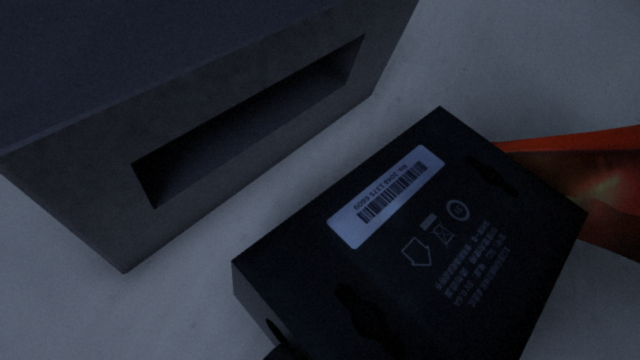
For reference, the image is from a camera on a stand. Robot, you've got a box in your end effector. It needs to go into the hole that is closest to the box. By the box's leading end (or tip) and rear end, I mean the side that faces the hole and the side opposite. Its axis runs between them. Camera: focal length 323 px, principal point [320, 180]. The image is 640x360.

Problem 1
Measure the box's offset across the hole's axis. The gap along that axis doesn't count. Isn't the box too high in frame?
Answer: No
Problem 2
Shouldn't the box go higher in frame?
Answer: Yes
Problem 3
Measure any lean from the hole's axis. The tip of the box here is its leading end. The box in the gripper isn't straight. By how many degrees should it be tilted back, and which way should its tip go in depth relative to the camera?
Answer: 6°, tip toward the camera
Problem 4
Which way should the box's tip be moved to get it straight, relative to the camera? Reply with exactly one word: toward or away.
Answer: toward
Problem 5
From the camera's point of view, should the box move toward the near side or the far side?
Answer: Toward the near side.
